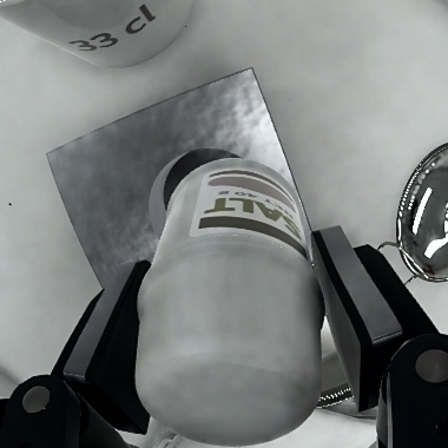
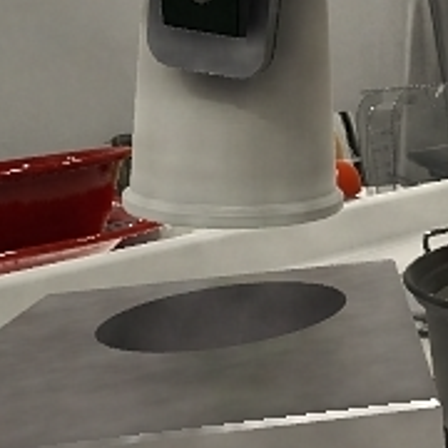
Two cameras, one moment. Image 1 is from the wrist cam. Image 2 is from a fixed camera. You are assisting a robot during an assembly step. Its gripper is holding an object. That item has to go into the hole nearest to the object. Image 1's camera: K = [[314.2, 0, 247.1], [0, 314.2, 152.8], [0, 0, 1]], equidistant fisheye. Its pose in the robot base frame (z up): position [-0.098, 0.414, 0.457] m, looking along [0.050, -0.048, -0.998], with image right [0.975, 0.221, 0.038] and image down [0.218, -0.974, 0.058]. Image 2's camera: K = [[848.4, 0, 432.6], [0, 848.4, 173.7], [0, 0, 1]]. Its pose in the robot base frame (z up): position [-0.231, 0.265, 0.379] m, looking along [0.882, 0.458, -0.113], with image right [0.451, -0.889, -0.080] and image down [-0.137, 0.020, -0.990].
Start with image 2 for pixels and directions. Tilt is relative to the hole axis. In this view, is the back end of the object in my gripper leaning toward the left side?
No
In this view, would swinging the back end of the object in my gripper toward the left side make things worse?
No
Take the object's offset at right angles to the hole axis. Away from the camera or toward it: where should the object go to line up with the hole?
Toward it
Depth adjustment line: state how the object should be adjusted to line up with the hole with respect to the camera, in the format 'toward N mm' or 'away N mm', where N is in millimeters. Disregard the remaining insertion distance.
toward 9 mm
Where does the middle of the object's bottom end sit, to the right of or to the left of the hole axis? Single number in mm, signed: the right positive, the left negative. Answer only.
5
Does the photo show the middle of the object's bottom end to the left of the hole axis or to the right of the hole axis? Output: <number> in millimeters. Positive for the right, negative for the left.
5
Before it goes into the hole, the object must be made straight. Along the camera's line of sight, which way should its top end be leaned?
Away from the camera
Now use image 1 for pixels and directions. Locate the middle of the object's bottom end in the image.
(234, 224)
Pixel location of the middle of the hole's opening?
(209, 210)
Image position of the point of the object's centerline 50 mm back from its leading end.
(227, 328)
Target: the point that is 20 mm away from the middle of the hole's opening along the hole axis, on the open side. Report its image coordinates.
(204, 224)
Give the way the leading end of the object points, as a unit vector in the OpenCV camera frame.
[-0.01, -0.20, 0.98]
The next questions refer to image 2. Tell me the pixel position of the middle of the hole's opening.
(224, 312)
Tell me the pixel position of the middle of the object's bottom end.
(236, 204)
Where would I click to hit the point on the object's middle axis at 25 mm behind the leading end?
(237, 86)
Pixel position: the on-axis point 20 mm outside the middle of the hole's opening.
(214, 215)
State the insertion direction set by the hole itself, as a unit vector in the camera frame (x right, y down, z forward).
[0.08, 0.99, 0.11]
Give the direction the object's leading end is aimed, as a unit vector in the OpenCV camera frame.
[-0.05, 0.98, 0.17]
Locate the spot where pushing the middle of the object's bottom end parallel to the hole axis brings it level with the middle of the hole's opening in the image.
(246, 298)
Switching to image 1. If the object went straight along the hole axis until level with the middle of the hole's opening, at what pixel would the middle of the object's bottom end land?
(234, 210)
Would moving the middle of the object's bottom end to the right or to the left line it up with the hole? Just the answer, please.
left
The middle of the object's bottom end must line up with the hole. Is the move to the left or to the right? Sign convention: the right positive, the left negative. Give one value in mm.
-10
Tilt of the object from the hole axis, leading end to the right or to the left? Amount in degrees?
right, 2 degrees
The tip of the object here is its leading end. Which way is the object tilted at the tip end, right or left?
Right
